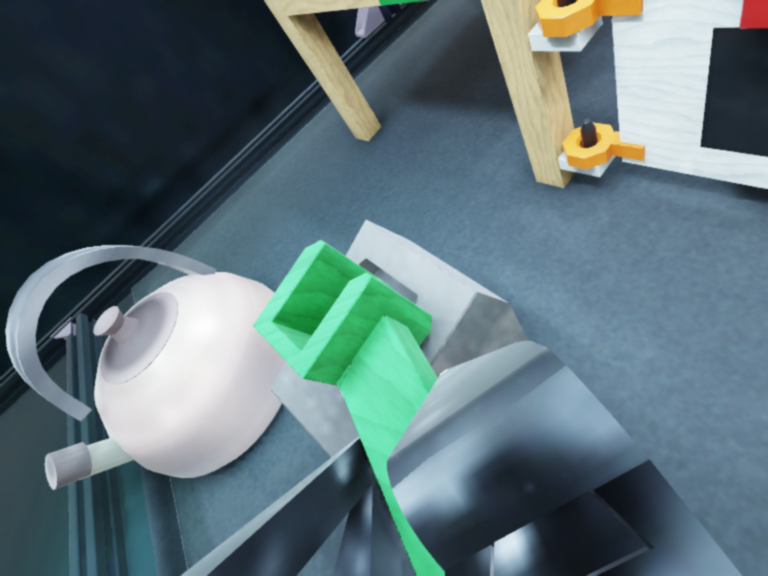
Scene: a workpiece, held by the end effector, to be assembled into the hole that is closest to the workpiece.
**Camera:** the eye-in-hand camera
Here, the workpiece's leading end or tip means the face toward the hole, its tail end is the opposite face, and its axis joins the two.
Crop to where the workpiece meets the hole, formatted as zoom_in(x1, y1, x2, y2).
zoom_in(230, 216, 590, 576)
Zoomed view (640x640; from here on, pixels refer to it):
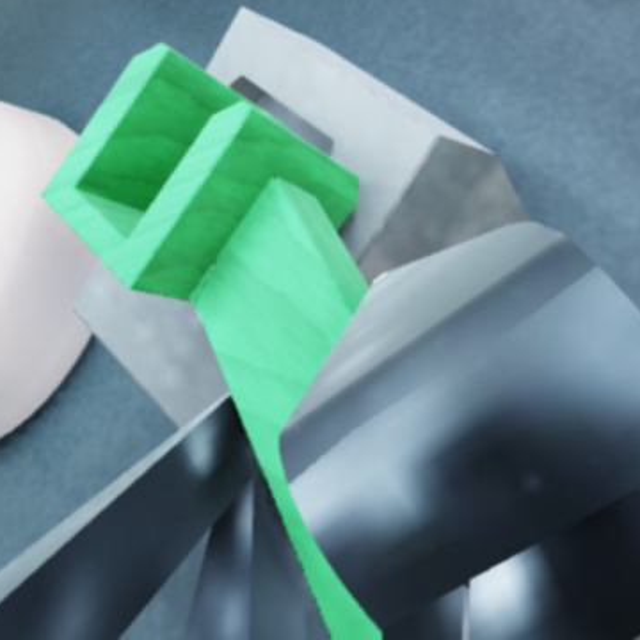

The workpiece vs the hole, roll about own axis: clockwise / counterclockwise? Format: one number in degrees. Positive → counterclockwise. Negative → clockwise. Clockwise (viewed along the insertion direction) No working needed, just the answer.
1

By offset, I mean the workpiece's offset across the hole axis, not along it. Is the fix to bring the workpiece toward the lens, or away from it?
Away from the lens, 11.5 mm.

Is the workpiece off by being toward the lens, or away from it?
Toward the lens, 11.5 mm.

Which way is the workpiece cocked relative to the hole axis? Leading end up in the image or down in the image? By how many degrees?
Down, 11°

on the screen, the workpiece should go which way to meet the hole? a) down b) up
b

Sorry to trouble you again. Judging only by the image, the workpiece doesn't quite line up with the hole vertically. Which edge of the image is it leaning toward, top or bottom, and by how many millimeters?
Bottom, 5.9 mm
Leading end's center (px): (277, 216)
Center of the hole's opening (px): (242, 180)
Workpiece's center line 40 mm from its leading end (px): (138, 154)
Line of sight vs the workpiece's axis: 31°
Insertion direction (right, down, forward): [0.52, 0.13, 0.85]
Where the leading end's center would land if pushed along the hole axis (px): (290, 217)
